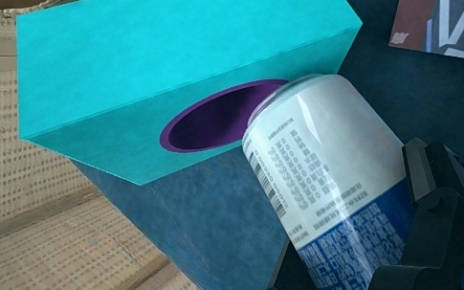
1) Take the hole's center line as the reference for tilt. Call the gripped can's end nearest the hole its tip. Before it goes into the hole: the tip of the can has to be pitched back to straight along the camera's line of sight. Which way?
Toward the lens
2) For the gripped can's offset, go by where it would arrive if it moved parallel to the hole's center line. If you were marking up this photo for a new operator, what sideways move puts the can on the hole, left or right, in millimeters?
Left, 29.7 mm
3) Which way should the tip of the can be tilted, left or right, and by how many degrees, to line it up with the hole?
Right, 7 degrees
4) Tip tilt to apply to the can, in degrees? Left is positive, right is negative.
-7°
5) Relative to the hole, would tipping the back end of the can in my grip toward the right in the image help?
No
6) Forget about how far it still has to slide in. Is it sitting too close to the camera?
Yes
